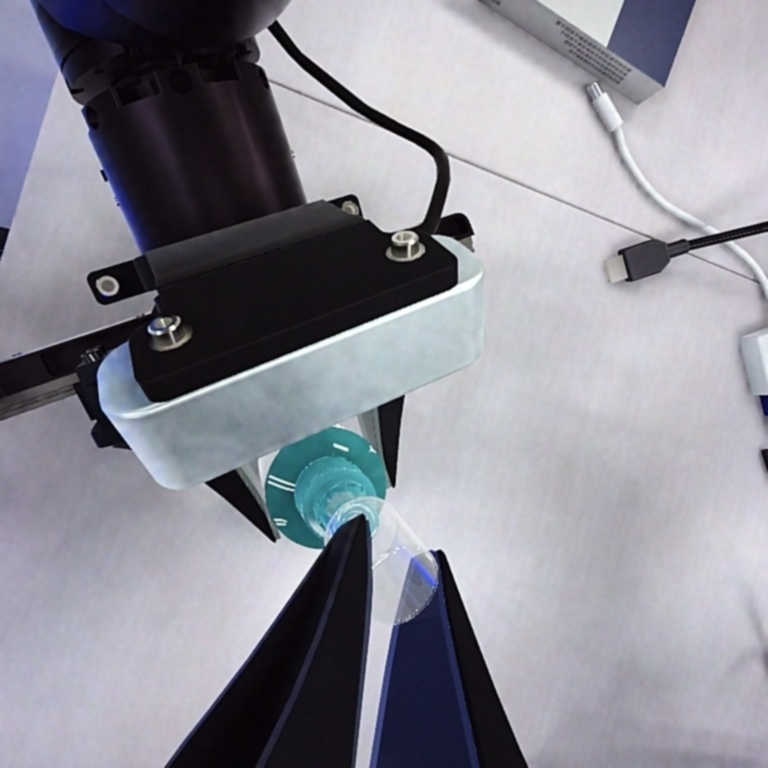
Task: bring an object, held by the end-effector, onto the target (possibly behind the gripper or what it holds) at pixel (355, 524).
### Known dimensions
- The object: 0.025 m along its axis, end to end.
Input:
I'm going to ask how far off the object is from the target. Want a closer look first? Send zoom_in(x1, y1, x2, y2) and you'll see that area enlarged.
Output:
zoom_in(280, 460, 420, 600)
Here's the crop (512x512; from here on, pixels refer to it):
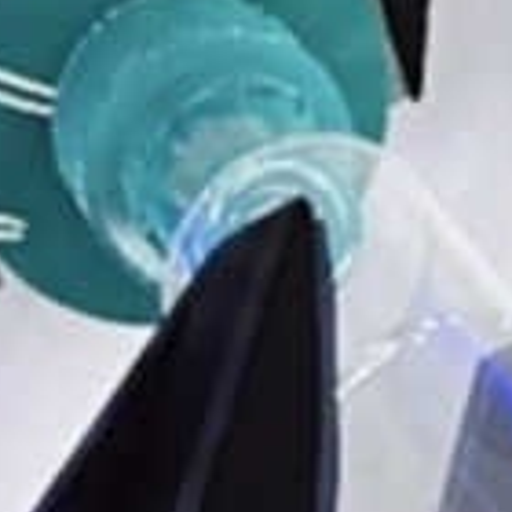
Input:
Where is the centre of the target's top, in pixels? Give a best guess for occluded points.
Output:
(275, 234)
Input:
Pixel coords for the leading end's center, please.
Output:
(300, 267)
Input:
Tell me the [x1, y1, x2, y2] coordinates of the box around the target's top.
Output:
[183, 142, 365, 326]
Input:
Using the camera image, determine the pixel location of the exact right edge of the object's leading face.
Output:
(432, 248)
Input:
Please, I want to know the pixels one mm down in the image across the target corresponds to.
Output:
12.6
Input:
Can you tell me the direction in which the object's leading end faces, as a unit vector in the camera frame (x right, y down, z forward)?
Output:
[-0.37, -0.20, 0.91]
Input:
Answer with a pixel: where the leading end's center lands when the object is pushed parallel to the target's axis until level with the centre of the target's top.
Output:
(264, 217)
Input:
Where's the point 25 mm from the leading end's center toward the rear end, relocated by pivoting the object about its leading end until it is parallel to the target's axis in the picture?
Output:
(393, 395)
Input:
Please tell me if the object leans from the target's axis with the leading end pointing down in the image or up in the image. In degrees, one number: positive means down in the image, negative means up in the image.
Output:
-10
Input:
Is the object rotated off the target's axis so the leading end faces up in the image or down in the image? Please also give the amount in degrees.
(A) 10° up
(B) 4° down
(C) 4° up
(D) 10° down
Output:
A
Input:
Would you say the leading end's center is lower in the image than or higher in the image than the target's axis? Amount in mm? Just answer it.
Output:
Higher, 1 mm
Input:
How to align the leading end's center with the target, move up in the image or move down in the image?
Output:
Down
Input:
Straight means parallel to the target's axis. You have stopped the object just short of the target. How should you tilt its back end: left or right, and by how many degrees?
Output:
Left, 7°
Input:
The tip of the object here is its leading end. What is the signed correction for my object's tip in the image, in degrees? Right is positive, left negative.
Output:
7°
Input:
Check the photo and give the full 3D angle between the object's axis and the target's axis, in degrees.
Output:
12°
